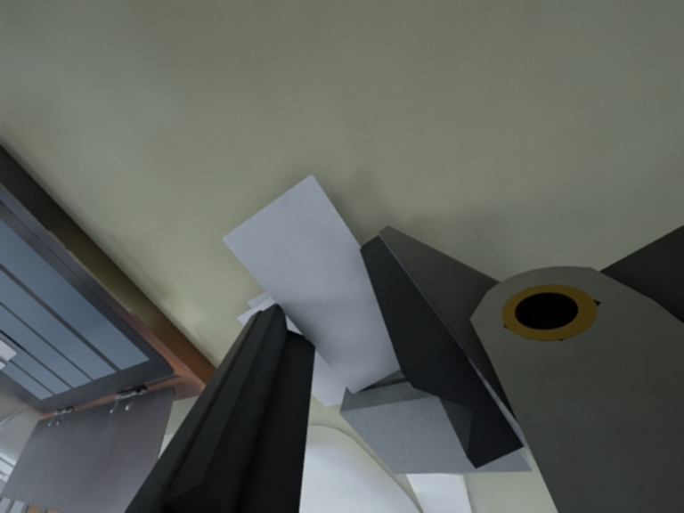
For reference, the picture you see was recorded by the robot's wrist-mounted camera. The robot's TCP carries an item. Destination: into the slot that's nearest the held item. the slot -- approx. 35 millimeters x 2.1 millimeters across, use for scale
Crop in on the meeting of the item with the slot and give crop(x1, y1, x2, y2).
crop(250, 170, 540, 460)
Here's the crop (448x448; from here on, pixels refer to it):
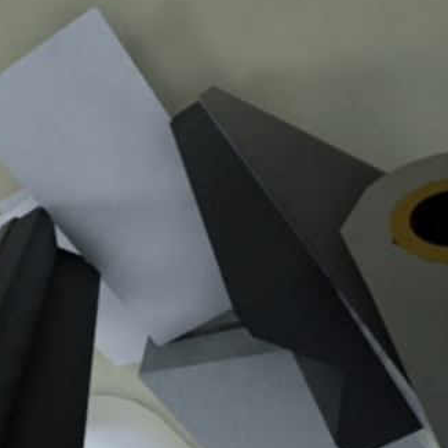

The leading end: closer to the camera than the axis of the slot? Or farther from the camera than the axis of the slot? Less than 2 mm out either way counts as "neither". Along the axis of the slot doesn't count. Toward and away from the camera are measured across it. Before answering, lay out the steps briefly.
Leading end at x=217, y=314, slot at x=227, y=327
Gap along the axis ≈ 2.5 mm
Pushed straight in, it lands at x=222, y=320
Its miss has a component of 7.9 px farther from the camera
Scale that way ≈ 3.12 px/mm
Offset = 7.9 / 3.12 = 2.5 mm
Answer: Farther

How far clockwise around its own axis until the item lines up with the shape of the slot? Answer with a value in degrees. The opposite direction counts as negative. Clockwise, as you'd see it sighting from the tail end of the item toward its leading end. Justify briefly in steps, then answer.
Across its leading end, its midline runs from x=158, y=345 to x=279, y=281
Matched to the slot, that would run from x=160, y=326 to x=284, y=299
So it's rolled about 19° counterclockwise
Answer: 19

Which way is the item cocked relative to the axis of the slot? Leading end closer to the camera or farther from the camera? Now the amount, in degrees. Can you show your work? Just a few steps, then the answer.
If it were straight, the item would be seen about 49° from end-on
It's seen about 49° from end-on
Its tail end leans 49 - 49 = 0°
Answer: 0°

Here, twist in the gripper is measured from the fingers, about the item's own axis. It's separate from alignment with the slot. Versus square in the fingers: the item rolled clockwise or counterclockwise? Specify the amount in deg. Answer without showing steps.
Clockwise, 1°

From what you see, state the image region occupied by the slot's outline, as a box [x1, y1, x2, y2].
[166, 308, 298, 343]

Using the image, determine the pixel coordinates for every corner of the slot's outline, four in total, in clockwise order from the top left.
x=168, y=336, x=297, y=308, x=298, y=316, x=166, y=343

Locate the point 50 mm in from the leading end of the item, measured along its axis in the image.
x=97, y=155

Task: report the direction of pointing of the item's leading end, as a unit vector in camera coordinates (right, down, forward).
[0.55, 0.79, 0.27]

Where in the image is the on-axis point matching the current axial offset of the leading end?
x=221, y=320

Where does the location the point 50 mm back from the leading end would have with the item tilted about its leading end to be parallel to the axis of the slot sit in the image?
x=95, y=156

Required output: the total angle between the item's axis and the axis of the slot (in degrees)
1°
